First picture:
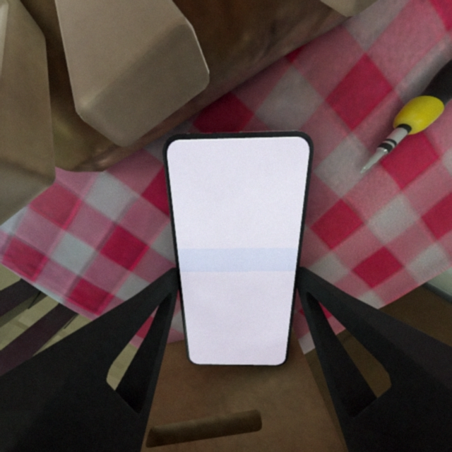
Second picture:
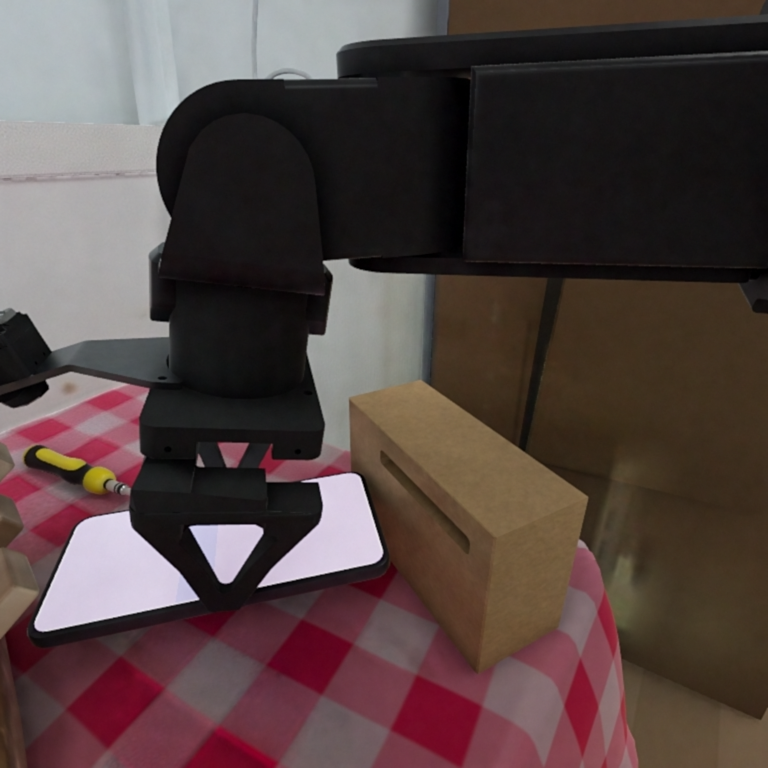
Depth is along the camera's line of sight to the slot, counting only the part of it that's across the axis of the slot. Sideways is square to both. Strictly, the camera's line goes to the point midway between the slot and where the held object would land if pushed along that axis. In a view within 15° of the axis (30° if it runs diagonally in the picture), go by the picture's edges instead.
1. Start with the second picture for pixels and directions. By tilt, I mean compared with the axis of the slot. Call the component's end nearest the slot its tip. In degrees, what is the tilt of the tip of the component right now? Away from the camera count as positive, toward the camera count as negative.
-13°
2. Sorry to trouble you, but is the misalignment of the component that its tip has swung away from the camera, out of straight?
No
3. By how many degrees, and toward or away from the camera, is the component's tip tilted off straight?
13 degrees, toward the camera.
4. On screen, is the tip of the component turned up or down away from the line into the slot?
down
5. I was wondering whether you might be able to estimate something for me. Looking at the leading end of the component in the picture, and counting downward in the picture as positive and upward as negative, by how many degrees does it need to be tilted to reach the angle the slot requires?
-9°
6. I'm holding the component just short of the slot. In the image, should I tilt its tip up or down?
Up
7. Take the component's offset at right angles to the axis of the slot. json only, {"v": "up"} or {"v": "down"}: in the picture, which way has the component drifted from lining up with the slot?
{"v": "down"}
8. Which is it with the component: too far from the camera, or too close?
Too far from the camera, 41 mm.
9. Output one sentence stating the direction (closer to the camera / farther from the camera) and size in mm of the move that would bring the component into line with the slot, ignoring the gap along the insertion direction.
Move it 41 mm closer to the camera.
